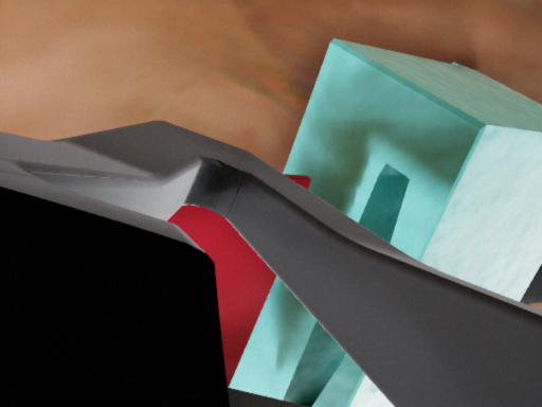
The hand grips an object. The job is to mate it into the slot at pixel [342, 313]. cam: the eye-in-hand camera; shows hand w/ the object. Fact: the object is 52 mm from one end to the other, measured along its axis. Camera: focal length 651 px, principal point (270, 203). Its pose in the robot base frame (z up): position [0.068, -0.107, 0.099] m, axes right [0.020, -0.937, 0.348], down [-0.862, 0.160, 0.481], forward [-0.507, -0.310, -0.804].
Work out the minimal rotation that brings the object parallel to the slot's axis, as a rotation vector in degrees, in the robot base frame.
[15, -5, 3]

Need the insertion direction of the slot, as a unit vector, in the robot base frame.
[-0.30, -0.93, -0.20]

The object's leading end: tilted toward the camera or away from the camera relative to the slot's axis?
toward

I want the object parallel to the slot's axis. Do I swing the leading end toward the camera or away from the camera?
away

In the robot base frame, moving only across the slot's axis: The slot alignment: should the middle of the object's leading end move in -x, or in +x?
+x

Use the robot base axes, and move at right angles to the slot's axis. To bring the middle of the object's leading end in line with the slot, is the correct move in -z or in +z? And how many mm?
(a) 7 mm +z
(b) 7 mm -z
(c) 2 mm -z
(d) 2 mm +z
a

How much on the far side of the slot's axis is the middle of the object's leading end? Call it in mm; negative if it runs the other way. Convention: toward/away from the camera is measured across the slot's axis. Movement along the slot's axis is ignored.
6

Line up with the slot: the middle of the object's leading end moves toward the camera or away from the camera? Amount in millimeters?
toward, 6 mm

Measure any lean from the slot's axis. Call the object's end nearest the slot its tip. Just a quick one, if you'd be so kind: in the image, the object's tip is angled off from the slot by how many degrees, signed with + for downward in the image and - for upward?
+12.6°

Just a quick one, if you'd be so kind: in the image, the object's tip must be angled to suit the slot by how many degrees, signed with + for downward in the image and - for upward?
-12.6°

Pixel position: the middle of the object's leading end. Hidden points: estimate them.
(266, 300)

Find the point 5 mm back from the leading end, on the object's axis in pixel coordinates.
(235, 296)

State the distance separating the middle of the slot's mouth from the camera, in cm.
10.0 cm

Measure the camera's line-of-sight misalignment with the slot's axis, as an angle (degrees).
47.2°

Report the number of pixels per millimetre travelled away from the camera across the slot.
4.6

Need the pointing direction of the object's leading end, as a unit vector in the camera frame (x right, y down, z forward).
[0.89, 0.19, 0.41]

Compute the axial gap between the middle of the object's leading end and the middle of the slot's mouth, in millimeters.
9 mm

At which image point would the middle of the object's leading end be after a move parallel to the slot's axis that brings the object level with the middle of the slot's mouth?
(312, 296)
